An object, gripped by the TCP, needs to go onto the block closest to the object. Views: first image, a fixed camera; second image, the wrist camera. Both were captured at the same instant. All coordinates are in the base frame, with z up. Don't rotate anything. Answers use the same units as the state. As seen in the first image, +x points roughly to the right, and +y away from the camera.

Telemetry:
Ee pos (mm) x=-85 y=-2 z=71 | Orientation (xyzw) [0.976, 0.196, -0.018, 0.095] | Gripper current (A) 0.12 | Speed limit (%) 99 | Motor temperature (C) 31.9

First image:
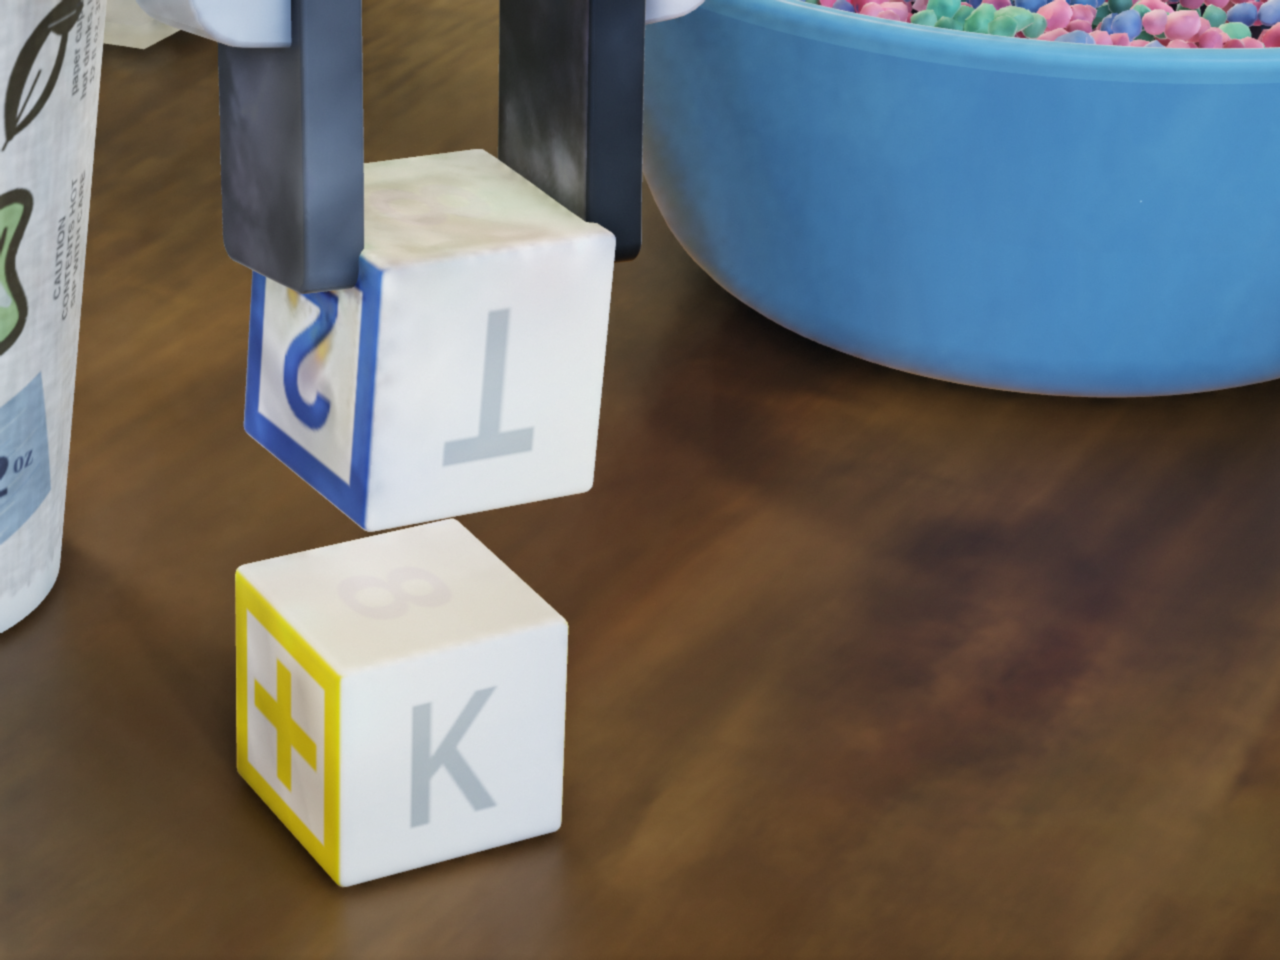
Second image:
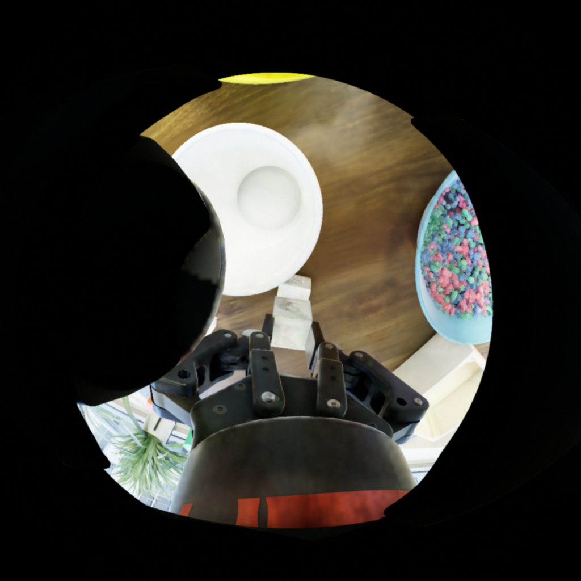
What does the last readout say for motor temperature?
31.9 C
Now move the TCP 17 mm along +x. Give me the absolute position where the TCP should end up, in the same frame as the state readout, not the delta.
x=-68 y=-2 z=71
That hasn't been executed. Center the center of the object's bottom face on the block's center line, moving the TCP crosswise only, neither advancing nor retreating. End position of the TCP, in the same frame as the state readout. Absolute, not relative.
x=-86 y=0 z=71
